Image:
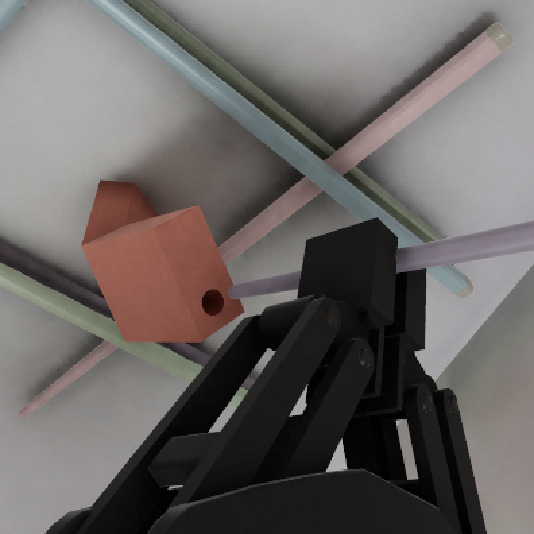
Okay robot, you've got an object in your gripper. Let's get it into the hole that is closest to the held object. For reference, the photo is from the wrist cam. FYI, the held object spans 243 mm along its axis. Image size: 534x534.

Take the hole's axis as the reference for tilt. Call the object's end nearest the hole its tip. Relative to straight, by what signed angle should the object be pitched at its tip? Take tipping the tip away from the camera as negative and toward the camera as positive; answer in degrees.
-9°
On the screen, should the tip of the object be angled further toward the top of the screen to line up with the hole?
Yes
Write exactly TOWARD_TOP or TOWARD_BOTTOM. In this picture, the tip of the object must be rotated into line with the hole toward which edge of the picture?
TOWARD_TOP
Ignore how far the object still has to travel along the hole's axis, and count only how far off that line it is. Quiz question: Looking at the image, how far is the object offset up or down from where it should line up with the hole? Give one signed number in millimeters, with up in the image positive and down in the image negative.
+2.0 mm
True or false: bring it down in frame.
True
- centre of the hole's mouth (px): (213, 302)
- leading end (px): (231, 292)
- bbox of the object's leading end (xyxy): [225, 285, 236, 300]
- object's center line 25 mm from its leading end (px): (308, 277)
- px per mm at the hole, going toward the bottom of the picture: 4.0
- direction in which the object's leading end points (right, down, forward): [-0.79, 0.25, 0.56]
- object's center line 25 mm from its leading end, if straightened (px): (296, 286)
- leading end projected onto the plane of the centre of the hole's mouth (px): (212, 294)
